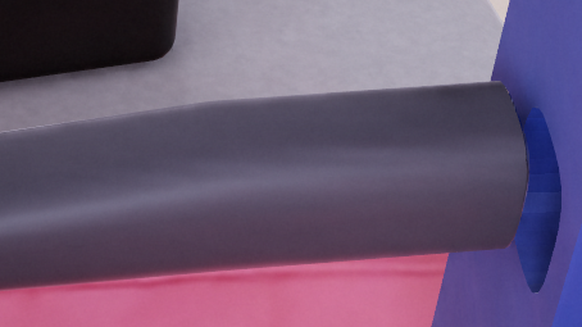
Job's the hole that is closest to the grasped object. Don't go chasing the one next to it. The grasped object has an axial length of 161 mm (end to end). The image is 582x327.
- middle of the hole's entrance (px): [535, 200]
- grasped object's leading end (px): [505, 165]
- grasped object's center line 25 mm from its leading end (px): [348, 175]
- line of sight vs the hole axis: 74°
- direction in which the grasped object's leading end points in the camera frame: [0.96, -0.06, 0.29]
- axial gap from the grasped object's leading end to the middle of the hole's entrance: 3.6 mm
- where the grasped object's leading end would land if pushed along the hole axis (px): [528, 164]
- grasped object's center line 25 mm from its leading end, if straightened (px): [346, 169]
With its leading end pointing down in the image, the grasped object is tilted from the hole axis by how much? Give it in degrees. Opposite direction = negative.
-2
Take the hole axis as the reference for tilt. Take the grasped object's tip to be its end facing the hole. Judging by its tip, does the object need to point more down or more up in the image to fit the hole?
down
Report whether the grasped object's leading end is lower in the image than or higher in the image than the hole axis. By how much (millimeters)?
5.6 mm higher
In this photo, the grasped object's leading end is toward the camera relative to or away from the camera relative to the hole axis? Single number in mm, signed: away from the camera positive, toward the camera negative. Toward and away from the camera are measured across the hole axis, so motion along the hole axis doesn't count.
3.1
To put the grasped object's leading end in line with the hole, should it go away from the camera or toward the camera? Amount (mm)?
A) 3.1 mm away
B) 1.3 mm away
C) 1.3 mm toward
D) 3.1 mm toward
D
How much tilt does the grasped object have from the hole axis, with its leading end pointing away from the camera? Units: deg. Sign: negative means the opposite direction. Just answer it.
3
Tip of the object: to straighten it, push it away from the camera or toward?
Toward
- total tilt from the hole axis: 4°
